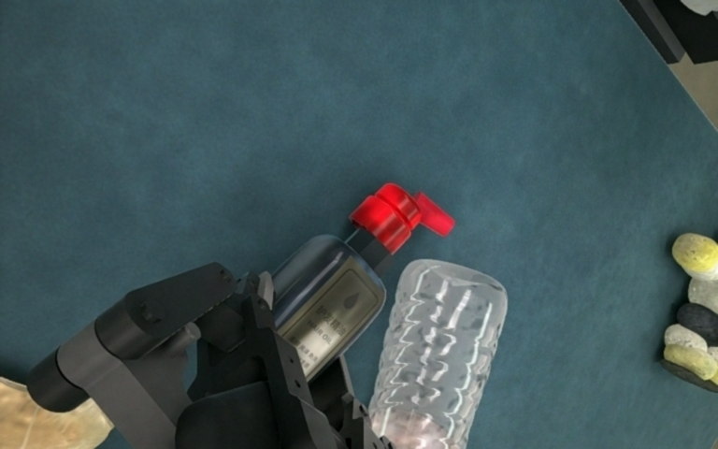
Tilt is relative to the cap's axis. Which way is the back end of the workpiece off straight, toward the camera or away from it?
Toward the camera, by 4.0°.

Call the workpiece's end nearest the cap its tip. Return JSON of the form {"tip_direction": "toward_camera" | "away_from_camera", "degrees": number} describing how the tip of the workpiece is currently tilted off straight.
{"tip_direction": "away_from_camera", "degrees": 4.0}

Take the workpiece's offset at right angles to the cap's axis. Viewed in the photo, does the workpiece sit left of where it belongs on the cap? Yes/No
No

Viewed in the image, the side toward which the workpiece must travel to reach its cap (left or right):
Left

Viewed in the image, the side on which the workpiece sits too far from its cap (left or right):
Right
